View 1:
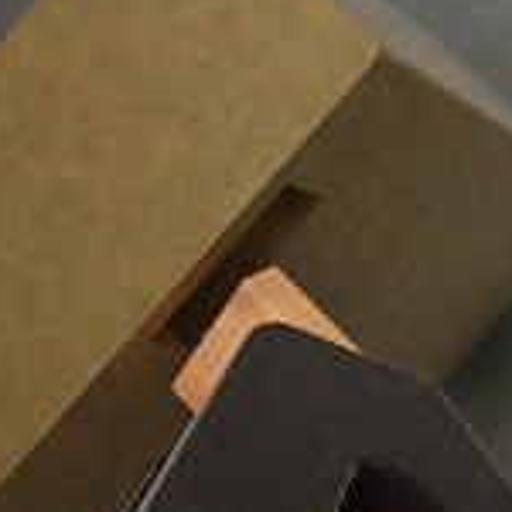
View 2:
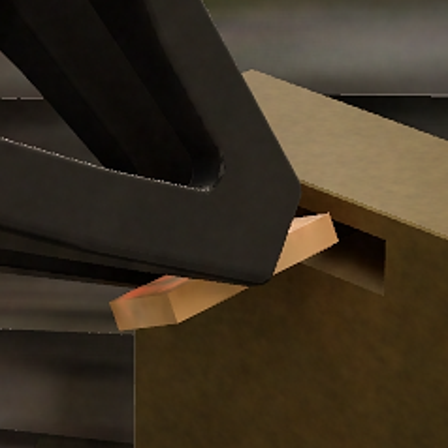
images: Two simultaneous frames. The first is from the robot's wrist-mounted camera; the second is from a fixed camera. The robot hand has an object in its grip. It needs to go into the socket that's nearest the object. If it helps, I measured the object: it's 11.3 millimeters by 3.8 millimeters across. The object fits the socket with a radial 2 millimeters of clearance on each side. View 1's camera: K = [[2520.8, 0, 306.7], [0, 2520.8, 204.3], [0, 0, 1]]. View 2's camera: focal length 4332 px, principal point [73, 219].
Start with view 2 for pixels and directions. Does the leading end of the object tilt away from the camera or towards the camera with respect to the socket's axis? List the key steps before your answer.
If it were straight, the object would be seen about 48° from end-on
It's seen about 50° from end-on
Its rear end leans 50 - 48 = 2° away from the camera, so its leading end points towards the camera
Final answer: Towards
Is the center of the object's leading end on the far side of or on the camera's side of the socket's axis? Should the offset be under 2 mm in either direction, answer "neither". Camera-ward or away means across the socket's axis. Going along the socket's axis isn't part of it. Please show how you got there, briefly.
View 2: leading end at [303, 231], socket at [339, 250]
View 1: leading end at [222, 327], socket at [237, 269]
Let g be the gap along the axis, d the offset away from view 2's camera, and s the offset downward in view 2
s ≈ -3.9 mm
In view 2 it looks 3.1 mm out along the axis: 0.73 g + 0.68 d = 3.1
In view 1 it looks 3.7 mm across the axis (down is positive): 0.71 d - 0.7 s = 3.7
Solving: g = 3.0 mm, d = 1.4 mm
Final answer: neither
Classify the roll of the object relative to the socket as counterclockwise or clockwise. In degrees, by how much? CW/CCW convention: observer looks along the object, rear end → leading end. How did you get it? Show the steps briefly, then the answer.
Across its leading end, its midline runs from [299, 217] to [308, 246]
Matched to the socket, that would run from [303, 218] to [304, 245]
So it's rolled about 24° counterclockwise
Final answer: 24 degrees counterclockwise
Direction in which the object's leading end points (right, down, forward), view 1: [-0.69, -0.67, 0.28]
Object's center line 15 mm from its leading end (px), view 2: [220, 274]
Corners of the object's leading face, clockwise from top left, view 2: [269, 222], [328, 213], [338, 241], [279, 250]
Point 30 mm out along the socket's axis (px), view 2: [172, 324]
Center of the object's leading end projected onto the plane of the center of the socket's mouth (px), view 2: [320, 224]
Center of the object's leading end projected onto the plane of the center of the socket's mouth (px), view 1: [195, 299]
